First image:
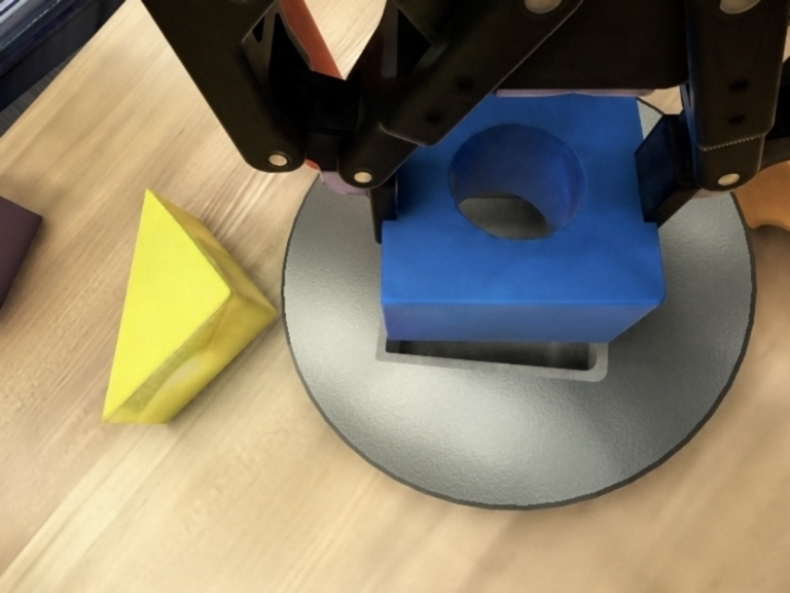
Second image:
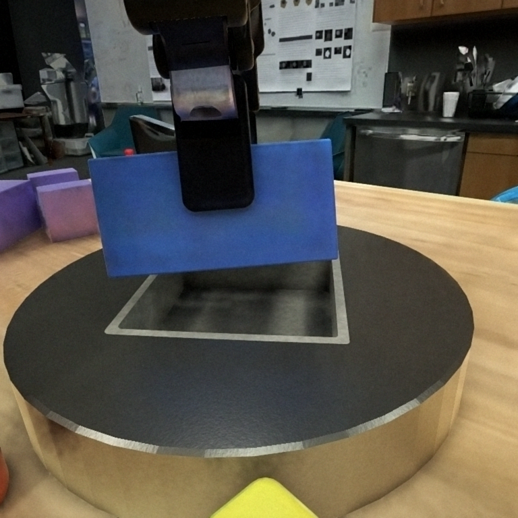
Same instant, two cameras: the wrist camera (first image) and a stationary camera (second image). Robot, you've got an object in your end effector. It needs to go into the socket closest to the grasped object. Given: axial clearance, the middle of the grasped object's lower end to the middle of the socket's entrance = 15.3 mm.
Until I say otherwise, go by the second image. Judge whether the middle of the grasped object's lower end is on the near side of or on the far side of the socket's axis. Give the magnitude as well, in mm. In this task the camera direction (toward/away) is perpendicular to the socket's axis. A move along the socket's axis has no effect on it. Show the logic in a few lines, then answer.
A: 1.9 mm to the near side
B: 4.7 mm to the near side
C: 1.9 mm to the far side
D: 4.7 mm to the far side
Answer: The second image: bottom at (230, 247), socket at (241, 282)
The first image: bottom at (496, 238), socket at (493, 262)
Let g be the gap along the axis, d the offset away from the second image's camera, and s the offset to the right in the second image
s ≈ -3.3 mm
In the second image it looks 14.5 mm out along the axis: 0.9 g + 0.44 d = 14.5
In the first image it looks 1.9 mm across the axis (right is positive): 1.0 d + 0.01 s = 1.9
Solving: g = 15.2 mm, d = 1.9 mm
Answer: C
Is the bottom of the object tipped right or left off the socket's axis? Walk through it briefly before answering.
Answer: Bottom at (230, 247)
10 mm back along its center line: (228, 223)
If it were straight, that would be at (229, 224)
The difference has a component of 1.0 px left
At about 2.49 px/mm, that's 1.0 / 2.49 = 0.4 mm
Its upper end leans asin(0.4 / 10) = 2° that way, so its bottom points right
Answer: Right
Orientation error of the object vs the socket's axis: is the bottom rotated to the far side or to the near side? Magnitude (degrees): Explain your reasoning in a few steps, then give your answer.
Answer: If it were straight, the object would be seen about 68° from end-on
It's seen about 80° from end-on
Its upper end leans 80 - 68 = 12° to the far side, so its bottom points to the near side
Answer: Near side, 12°
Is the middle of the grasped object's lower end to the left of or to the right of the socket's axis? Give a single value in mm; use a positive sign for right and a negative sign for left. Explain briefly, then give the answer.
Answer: Bottom at (230, 247), socket at (241, 282)
Gap along the axis ≈ 15.3 mm
Pushed straight in, it lands at (233, 280)
Its miss has a component of 7.9 px left
Scale that way ≈ 2.38 px/mm
Offset = 7.9 / 2.38 = 3.3 mm
Answer: -3.3
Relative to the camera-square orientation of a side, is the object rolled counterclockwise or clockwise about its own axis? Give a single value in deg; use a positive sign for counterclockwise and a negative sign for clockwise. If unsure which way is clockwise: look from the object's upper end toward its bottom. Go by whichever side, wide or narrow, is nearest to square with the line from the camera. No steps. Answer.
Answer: -6
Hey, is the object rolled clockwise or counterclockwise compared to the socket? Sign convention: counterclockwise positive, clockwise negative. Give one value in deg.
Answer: 7
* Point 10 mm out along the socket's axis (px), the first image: (492, 253)
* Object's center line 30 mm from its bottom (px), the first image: (511, 194)
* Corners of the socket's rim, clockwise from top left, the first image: (408, 172), (602, 172), (598, 372), (384, 352)
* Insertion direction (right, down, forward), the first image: [0.22, 0.28, 0.93]
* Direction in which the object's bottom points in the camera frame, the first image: [0.04, 0.33, 0.94]
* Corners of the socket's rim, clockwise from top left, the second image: (179, 247), (331, 249), (338, 337), (114, 329)
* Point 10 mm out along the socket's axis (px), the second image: (239, 260)
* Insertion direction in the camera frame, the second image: [0.04, 0.92, 0.40]
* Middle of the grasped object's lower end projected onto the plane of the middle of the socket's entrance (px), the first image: (497, 253)
